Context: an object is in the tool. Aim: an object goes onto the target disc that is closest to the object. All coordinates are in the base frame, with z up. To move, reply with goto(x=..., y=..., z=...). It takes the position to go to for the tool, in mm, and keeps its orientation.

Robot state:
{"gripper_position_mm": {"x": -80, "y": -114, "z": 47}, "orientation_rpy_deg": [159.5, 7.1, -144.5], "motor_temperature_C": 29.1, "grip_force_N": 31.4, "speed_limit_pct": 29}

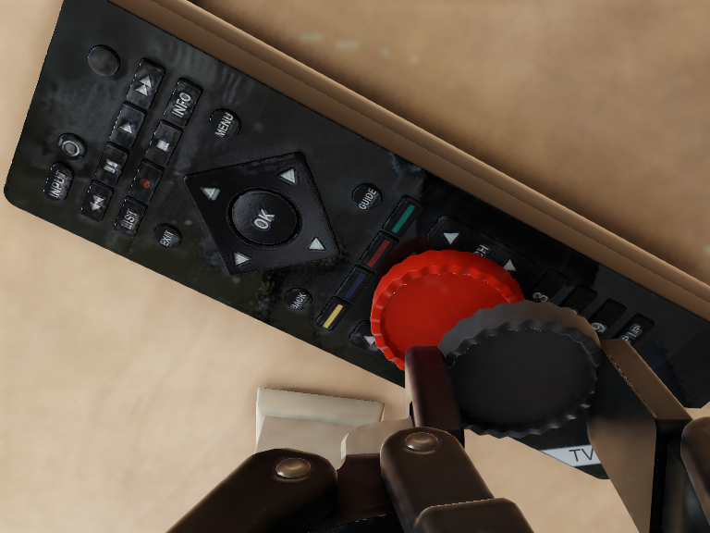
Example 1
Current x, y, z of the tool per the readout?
{"x": -80, "y": -114, "z": 47}
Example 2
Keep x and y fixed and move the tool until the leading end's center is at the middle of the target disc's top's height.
goto(x=-80, y=-114, z=35)
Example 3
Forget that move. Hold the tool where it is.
goto(x=-80, y=-114, z=47)
